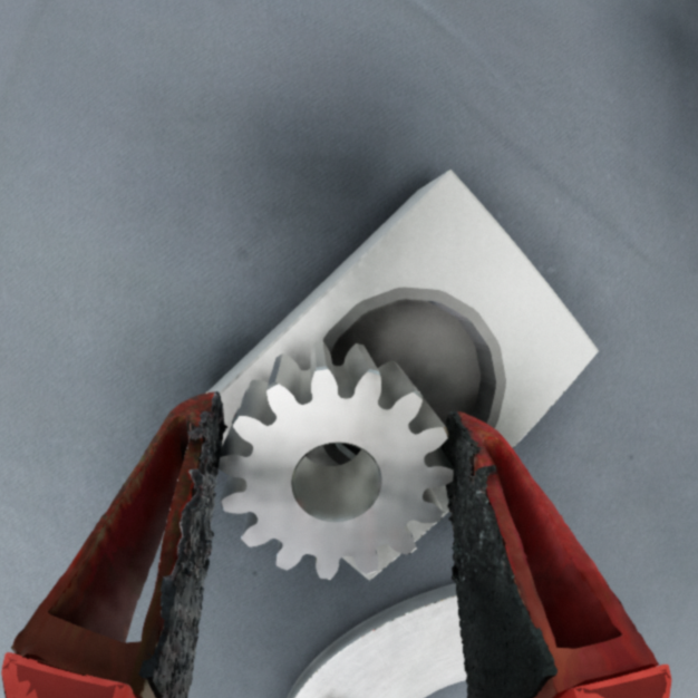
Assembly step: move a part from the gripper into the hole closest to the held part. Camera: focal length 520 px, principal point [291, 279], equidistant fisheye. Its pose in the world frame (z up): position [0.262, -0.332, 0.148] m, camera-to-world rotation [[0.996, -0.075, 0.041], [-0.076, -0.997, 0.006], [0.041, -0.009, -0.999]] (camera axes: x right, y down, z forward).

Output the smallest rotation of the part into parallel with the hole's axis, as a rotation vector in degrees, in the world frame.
[-3, 5, 0]
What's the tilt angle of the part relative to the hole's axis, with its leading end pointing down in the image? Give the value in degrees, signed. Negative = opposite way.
-4
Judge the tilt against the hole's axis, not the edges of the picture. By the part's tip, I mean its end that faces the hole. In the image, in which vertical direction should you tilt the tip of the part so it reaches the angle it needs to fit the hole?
Down
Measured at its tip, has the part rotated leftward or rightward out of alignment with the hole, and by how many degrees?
Rightward, 4°
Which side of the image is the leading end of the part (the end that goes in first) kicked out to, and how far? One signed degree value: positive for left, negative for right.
-4°
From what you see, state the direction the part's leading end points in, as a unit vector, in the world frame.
[0.08, 0.06, -1.00]
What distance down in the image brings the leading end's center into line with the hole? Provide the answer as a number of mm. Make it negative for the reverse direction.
-8
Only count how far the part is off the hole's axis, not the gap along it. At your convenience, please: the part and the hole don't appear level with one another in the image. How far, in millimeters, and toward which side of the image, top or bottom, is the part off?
Toward the bottom, 8 mm
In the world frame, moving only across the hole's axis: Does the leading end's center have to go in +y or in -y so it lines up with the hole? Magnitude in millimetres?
6 mm +y
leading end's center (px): [331, 434]
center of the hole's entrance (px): [411, 391]
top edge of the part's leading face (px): [332, 340]
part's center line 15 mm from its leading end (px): [334, 460]
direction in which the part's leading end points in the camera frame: [0.03, -0.05, 1.00]
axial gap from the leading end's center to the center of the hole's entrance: 8 mm
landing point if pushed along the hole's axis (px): [327, 425]
